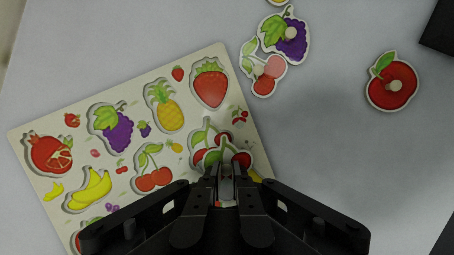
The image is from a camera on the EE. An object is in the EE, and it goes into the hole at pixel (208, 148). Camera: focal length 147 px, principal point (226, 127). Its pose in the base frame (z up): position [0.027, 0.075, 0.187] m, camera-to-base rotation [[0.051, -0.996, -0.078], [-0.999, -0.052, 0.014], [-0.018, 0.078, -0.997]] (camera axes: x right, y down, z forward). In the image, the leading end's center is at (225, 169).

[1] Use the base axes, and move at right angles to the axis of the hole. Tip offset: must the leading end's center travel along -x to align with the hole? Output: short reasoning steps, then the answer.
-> Move right ≈ -26.0 mm, along [-0.25, -0.97, 0.00]
Move farther from the camera ≈ -12.3 mm, along [-0.97, 0.25, 0.00]
x: -26.0 × -0.25 + -12.3 × -0.97 = 18.4 mm
Answer: No
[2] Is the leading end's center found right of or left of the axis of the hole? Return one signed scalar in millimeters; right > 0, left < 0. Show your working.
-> Leading end at (225, 169), hole at (208, 148)
Gap along the axis ≈ 18.8 mm
Pushed straight in, it lands at (225, 163)
Its miss has a component of 20.9 px right
Scale that way ≈ 0.8 px/mm
Offset = 20.9 / 0.8 = 26.1 mm
Answer: 26.1
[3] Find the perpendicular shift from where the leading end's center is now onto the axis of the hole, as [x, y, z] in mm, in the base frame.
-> [18.4, 22.2, 0.0]
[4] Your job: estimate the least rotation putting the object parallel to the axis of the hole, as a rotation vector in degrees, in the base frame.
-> [0, 0, 0]
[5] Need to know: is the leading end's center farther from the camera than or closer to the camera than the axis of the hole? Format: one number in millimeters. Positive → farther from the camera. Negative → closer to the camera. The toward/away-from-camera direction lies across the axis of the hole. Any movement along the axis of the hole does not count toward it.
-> 12.3
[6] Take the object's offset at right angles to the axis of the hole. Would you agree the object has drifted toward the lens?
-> No
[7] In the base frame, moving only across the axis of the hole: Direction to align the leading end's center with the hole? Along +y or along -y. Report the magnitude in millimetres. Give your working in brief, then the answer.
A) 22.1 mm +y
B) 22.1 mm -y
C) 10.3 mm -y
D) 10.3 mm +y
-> Move right ≈ -26.0 mm, along [-0.25, -0.97, 0.00]
Move farther from the camera ≈ -12.3 mm, along [-0.97, 0.25, 0.00]
y: -26.0 × -0.97 + -12.3 × 0.25 = 22.1 mm
Answer: A
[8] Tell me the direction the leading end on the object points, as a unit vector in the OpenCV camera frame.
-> [0.01, -0.07, 1.00]
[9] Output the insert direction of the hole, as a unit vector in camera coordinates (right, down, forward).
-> [0.02, -0.08, 1.00]
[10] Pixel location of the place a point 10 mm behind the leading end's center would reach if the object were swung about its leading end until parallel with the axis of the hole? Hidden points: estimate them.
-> (224, 172)
